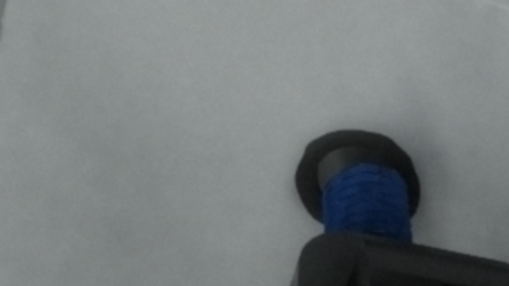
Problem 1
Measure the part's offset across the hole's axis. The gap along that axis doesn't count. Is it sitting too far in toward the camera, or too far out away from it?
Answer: Too far in toward the camera

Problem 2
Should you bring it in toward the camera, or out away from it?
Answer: Out away from it

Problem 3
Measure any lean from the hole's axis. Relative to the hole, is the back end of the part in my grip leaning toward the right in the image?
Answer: Yes

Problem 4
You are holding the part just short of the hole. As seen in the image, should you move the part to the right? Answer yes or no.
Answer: No

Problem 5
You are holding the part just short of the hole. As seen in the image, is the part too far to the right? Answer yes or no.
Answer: Yes

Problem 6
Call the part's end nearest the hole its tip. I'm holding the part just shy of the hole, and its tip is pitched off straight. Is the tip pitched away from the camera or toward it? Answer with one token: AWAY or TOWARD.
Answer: TOWARD

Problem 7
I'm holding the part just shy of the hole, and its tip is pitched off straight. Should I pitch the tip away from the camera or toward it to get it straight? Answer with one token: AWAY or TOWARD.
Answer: AWAY
